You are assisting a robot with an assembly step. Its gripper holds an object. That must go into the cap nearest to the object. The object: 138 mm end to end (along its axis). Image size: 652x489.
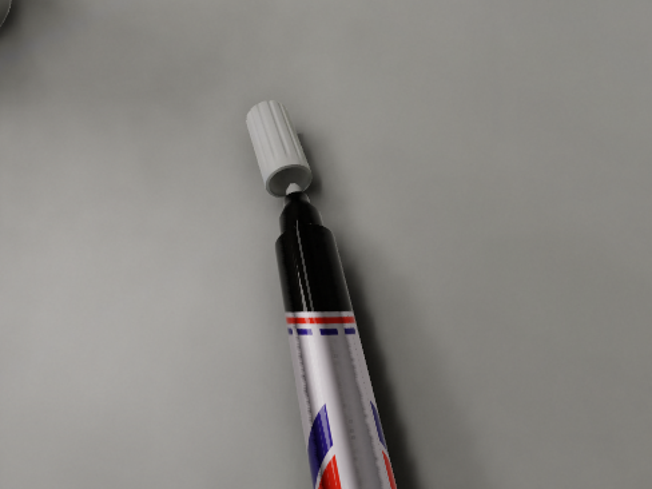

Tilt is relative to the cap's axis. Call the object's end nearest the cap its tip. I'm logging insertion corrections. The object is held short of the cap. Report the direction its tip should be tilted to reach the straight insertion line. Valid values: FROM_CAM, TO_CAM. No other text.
TO_CAM

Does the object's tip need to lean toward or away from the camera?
It needs to lean toward the camera.

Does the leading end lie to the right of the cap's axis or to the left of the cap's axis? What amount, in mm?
right, 0.7 mm

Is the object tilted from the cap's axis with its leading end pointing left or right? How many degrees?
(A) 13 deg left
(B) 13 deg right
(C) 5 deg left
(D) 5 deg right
D

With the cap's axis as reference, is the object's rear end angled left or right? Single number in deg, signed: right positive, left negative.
-5

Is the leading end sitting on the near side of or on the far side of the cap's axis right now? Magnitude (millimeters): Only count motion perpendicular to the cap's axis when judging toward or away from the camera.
near side, 2.6 mm

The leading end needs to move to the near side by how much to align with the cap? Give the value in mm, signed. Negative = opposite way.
-2.6
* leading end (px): (292, 184)
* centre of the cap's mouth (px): (289, 182)
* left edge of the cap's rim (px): (269, 189)
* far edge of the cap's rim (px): (293, 195)
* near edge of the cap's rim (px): (284, 168)
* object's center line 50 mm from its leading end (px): (325, 344)
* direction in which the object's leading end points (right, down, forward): [-0.19, -0.76, 0.62]
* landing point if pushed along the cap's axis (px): (289, 175)
